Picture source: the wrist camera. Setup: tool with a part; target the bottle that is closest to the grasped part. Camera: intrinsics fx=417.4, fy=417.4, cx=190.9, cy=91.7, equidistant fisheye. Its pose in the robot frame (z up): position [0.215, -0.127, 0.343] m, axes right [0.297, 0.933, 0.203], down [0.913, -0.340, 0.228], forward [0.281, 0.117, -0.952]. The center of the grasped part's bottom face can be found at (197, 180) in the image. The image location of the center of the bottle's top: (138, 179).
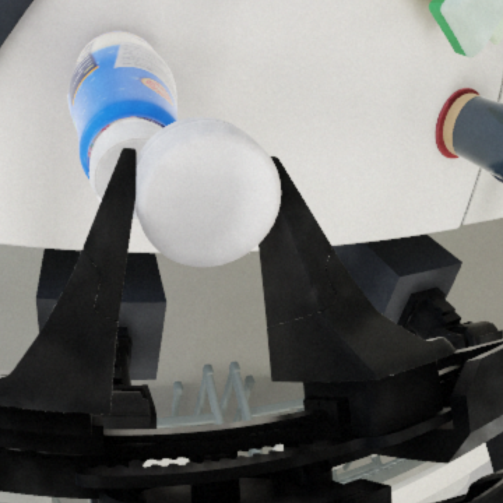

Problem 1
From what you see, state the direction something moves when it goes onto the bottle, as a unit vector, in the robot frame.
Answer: [0.00, 0.00, -1.00]
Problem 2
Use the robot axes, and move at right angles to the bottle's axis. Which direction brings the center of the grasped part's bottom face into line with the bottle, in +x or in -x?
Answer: +x
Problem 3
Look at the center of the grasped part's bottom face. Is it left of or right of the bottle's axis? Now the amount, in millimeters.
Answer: right, 18.3 mm
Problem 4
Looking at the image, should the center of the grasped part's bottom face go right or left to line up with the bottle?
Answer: left
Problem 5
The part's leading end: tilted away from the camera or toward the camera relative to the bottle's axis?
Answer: away
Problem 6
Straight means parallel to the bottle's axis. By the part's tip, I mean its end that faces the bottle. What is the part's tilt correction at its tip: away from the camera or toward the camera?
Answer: The tip needs 6° toward the camera.
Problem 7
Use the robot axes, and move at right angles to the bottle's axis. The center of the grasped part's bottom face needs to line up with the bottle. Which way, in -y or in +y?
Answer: -y
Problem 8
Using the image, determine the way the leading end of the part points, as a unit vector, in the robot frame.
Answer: [0.10, -0.03, -0.99]
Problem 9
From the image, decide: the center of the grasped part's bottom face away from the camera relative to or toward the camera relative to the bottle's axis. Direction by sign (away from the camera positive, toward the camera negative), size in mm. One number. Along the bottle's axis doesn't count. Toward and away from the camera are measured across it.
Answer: -2.5
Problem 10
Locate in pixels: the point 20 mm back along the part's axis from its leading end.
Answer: (213, 205)
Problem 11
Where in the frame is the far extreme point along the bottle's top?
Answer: (152, 216)
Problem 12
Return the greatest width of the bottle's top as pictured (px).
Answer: 92 px
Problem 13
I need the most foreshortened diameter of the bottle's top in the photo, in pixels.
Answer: 82 px
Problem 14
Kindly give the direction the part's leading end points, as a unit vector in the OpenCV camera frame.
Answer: [-0.20, -0.12, 0.97]
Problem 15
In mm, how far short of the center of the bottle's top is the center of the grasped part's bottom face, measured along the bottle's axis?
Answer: 20.0 mm
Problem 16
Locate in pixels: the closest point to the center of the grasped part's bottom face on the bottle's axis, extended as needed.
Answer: (143, 206)
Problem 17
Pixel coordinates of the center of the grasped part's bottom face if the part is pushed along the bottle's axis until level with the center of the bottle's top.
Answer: (185, 156)
